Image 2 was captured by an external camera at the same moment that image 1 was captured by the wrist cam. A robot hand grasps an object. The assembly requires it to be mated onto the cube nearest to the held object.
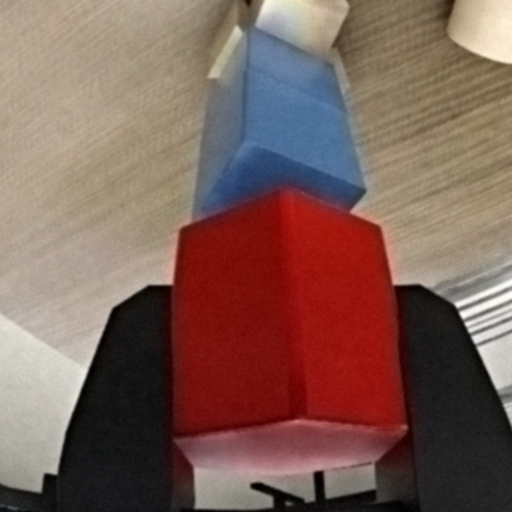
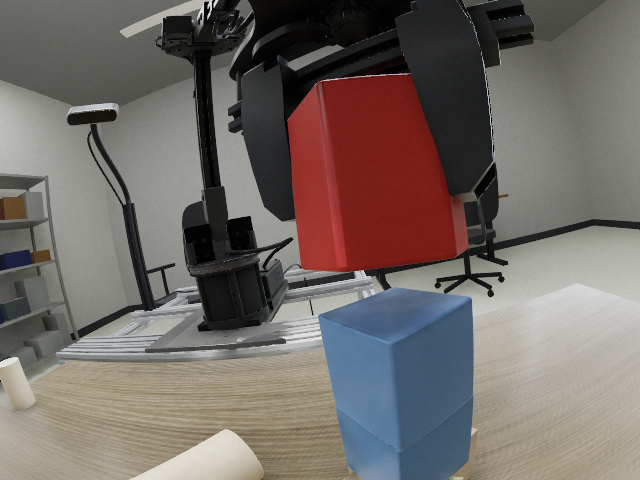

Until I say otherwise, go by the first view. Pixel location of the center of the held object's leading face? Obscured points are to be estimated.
(280, 259)
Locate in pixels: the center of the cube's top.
(276, 213)
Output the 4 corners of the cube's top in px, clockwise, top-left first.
(242, 138), (370, 191), (301, 271), (187, 233)
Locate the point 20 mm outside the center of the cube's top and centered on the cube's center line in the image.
(279, 284)
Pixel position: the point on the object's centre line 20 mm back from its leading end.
(283, 347)
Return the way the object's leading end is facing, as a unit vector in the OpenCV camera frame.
[-0.01, -0.74, 0.67]
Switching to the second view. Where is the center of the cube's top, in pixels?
(392, 306)
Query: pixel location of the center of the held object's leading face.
(387, 260)
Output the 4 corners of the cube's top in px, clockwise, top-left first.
(315, 314), (394, 284), (474, 295), (390, 343)
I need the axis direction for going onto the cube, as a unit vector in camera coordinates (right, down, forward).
[0.18, 0.98, 0.08]
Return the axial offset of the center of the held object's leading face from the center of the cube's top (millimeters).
11.9
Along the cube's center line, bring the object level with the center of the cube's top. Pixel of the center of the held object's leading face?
(393, 304)
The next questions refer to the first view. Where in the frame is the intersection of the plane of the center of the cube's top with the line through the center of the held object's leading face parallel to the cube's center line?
(278, 219)
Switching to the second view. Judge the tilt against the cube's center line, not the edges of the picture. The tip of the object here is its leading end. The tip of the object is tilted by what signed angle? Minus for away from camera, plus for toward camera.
+6.5°
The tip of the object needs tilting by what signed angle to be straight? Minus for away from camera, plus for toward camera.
-6.5°
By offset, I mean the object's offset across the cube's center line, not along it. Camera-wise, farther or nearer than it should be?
Farther
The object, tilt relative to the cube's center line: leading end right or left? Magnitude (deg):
2.7 degrees left
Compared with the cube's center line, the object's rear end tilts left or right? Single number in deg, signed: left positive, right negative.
-2.7
